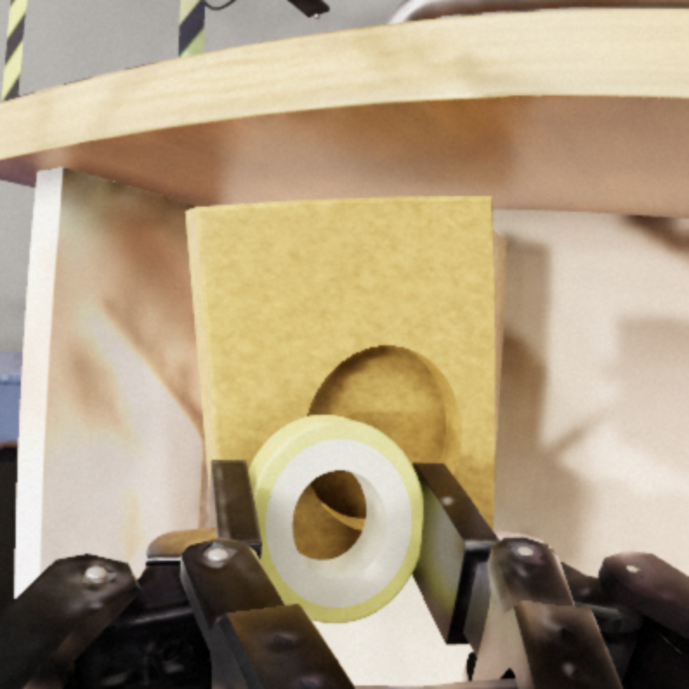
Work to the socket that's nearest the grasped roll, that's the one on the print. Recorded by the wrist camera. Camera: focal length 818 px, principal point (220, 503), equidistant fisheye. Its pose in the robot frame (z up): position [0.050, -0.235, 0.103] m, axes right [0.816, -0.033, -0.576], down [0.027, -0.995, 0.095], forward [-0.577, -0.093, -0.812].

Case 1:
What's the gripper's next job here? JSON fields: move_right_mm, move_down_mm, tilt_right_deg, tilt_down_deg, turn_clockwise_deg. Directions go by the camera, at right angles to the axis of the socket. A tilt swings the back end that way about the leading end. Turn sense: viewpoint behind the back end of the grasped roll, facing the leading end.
{"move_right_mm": 16.8, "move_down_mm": -12.1, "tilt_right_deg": 4, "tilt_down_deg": 8, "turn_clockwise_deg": 0}
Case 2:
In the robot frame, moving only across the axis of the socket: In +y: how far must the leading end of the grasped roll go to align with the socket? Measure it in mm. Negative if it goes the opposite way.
+11.7
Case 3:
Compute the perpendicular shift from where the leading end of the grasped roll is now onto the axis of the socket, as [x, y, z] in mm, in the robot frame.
[14.3, 11.7, -9.3]
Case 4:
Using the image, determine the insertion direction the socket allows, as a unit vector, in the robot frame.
[-0.66, 0.23, -0.72]
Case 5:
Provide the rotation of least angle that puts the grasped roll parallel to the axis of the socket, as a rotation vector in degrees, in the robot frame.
[6, 4, -5]
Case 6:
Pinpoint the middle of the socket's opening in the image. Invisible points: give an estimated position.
(385, 441)
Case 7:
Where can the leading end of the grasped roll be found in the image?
(323, 510)
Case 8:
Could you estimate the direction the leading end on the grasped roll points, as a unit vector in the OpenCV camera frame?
[-0.06, -0.19, 0.98]
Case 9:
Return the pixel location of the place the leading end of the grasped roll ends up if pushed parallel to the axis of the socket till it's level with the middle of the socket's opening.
(311, 495)
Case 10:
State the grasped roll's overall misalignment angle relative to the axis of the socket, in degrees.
9°
